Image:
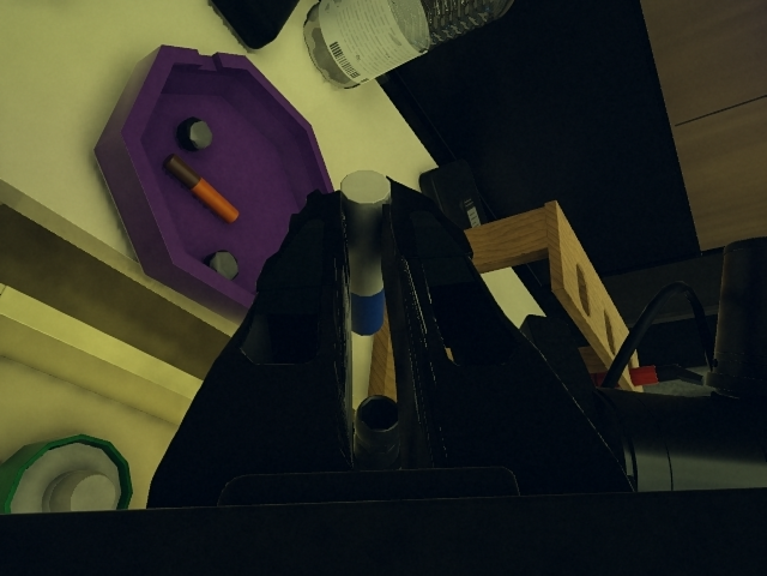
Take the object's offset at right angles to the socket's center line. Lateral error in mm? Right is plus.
-5 mm

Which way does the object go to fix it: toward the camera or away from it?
Toward the camera, 2 mm.

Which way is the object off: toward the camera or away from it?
Away from the camera, 2 mm.

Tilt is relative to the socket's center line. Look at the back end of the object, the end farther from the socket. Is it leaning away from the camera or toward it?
Toward it

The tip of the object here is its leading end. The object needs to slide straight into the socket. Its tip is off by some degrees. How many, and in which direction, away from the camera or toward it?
11 degrees, away from the camera.

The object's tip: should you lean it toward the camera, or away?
toward
